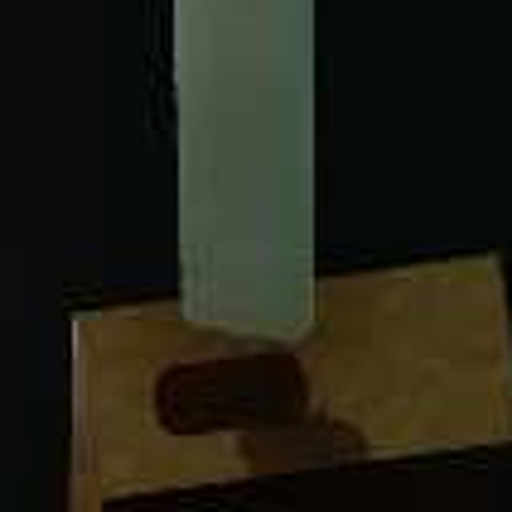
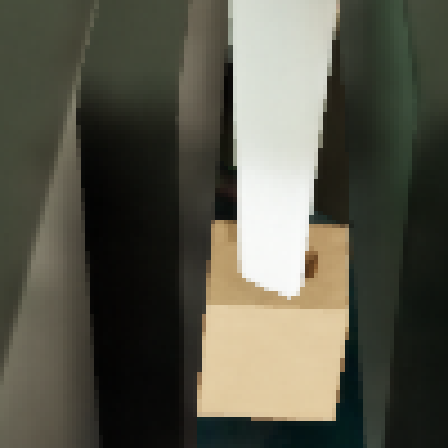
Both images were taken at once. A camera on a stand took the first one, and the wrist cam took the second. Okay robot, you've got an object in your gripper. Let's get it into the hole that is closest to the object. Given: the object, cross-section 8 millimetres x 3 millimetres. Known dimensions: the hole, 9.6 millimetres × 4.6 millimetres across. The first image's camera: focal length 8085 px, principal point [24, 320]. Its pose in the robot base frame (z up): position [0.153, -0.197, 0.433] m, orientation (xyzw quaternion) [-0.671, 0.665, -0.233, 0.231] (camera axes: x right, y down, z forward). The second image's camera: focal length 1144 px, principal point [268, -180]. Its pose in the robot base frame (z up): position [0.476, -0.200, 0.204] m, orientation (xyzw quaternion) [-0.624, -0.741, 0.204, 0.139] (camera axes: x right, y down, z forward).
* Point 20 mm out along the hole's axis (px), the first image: [239, 307]
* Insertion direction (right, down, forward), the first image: [0.00, 0.26, 0.96]
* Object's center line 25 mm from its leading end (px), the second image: [273, 217]
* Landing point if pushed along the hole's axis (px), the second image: [270, 289]
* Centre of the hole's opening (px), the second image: [282, 261]
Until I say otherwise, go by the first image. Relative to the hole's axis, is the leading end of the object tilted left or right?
Right
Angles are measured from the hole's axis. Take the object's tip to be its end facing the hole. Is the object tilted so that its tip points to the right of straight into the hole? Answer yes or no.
yes
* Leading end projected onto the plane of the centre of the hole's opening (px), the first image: [246, 327]
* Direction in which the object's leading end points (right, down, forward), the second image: [-0.01, 0.58, 0.81]
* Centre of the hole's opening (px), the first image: [231, 393]
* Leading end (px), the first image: [247, 313]
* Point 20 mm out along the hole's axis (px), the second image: [288, 173]
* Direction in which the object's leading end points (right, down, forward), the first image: [0.03, 0.51, 0.86]
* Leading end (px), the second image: [270, 275]
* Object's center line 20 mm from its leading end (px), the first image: [245, 142]
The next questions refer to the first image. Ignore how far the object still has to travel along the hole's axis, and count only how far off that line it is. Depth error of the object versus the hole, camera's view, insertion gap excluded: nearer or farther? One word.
farther
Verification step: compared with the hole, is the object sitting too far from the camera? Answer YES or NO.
YES
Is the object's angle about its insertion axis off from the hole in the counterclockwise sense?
No.
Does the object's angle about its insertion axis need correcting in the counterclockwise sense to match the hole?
Yes.
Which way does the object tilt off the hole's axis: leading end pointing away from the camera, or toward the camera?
Toward
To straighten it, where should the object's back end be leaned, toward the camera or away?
It should be leaned toward the camera.
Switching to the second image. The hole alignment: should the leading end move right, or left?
Right
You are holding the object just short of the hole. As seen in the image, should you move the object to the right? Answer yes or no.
Yes
